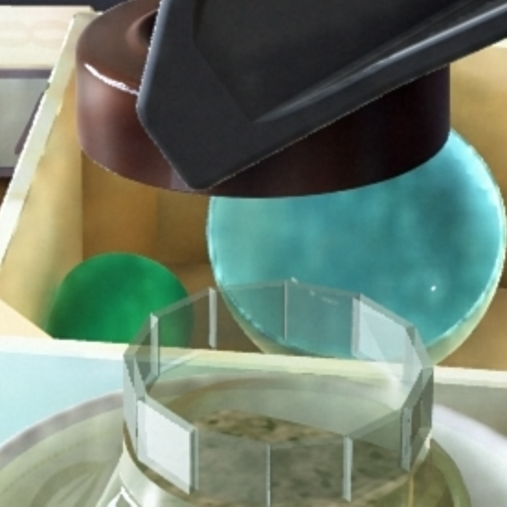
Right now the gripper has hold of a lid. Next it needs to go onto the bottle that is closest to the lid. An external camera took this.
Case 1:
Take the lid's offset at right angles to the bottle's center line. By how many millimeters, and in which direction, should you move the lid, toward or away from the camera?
2.6 mm away from the camera
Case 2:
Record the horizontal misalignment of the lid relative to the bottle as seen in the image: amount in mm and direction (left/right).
2.3 mm left
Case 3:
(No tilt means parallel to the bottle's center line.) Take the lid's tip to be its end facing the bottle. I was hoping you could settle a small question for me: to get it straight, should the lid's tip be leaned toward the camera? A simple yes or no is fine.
No
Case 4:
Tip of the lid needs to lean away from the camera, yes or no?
Yes
